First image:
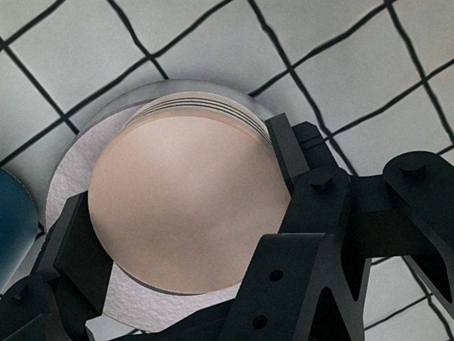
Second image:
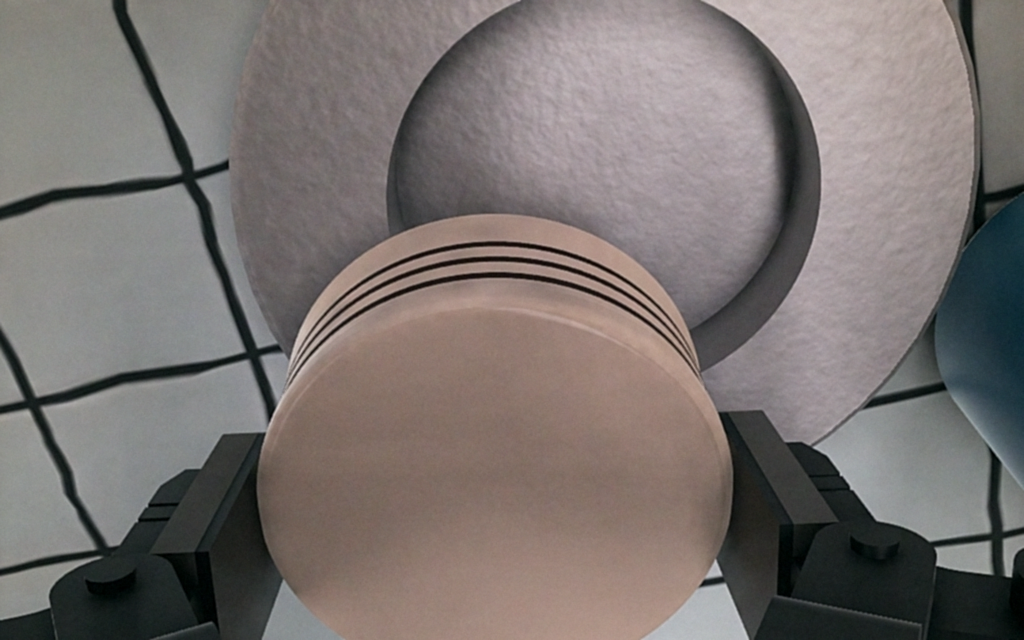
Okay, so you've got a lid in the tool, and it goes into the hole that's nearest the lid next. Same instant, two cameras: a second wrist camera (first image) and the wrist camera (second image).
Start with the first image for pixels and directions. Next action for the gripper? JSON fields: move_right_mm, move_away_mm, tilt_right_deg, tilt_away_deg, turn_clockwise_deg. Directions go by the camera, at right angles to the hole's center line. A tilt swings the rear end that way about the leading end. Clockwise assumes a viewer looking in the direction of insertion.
{"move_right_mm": -2.9, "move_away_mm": 31.8, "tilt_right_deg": 3, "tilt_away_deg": 3, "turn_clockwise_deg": 0}
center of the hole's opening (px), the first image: (184, 231)
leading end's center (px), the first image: (195, 177)
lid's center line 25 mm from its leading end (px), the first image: (190, 207)
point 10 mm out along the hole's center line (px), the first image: (182, 245)
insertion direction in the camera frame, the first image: [-0.04, -0.40, 0.91]
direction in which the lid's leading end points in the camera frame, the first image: [0.01, -0.36, 0.93]
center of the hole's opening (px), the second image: (603, 207)
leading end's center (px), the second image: (494, 403)
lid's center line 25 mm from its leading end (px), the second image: (496, 505)
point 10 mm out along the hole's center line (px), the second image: (608, 229)
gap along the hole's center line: 14 mm
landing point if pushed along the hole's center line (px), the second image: (495, 363)
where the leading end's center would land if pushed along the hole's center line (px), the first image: (196, 163)
